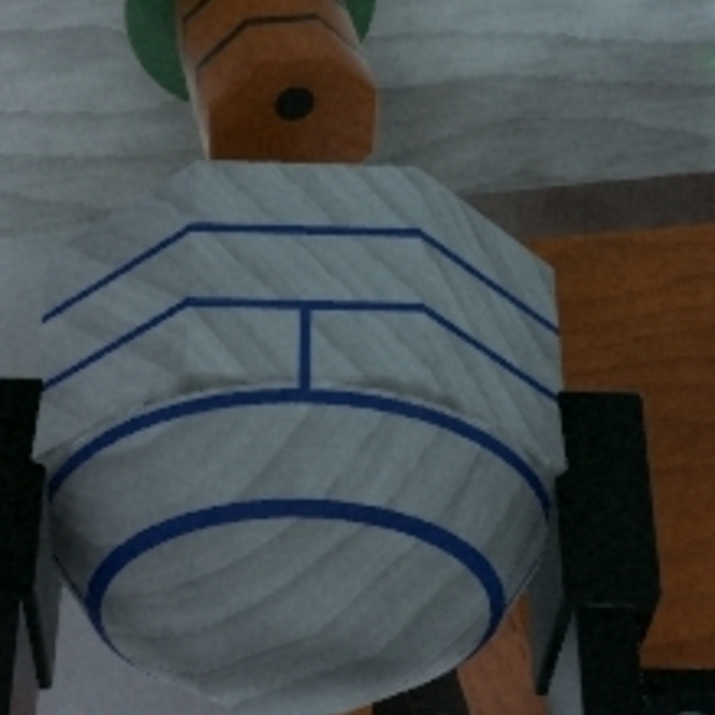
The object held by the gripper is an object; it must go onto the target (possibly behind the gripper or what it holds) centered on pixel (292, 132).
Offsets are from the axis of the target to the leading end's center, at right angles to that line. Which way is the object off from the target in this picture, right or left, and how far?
Left, 4 mm
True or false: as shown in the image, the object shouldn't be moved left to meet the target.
True
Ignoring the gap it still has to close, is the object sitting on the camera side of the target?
No
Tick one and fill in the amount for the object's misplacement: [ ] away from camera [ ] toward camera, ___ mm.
Away from camera, 1 mm
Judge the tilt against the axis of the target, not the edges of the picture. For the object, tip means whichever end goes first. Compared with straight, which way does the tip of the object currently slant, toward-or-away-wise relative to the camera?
Toward the camera
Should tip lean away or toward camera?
away
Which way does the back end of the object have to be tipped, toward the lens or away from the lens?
Toward the lens
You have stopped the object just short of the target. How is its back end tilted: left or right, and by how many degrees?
Left, 14°
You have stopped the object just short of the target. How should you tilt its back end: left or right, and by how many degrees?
Right, 14°
